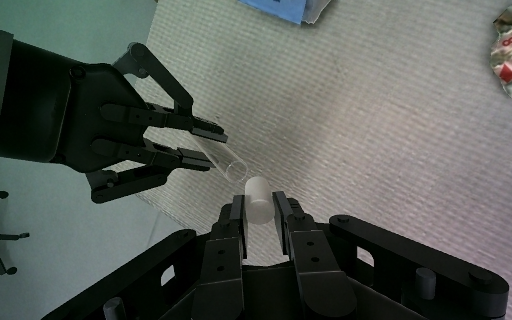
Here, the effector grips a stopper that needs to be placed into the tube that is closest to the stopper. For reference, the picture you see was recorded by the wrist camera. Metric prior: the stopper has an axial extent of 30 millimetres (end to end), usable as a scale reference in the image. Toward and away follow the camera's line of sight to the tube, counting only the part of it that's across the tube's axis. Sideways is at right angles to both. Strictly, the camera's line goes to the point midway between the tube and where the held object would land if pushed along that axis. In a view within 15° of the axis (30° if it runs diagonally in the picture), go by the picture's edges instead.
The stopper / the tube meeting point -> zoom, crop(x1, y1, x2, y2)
crop(210, 110, 330, 230)
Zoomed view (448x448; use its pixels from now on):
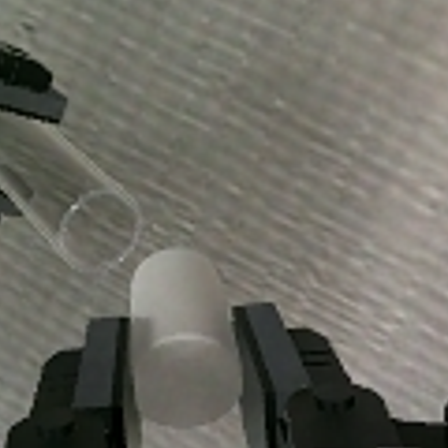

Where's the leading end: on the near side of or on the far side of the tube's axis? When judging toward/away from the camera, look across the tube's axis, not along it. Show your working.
Leading end at (175, 281), tube at (102, 231)
Gap along the axis ≈ 33.5 mm
Pushed straight in, it lands at (99, 209)
Its miss has a component of 18.1 px to the near side
Scale that way ≈ 3.7 px/mm
Offset = 18.1 / 3.7 = 4.9 mm
Answer: Near side

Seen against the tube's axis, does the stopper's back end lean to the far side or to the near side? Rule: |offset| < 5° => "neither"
Near side

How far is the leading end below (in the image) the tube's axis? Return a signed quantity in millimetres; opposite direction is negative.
-3.1

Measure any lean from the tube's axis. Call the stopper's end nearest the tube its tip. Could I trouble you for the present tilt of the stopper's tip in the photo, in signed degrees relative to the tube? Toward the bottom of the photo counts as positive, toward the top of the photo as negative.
-21°

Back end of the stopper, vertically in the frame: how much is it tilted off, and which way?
21°, down

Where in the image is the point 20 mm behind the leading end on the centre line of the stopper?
(182, 347)

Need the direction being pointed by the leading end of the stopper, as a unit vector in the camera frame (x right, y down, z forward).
[-0.06, -0.47, 0.88]
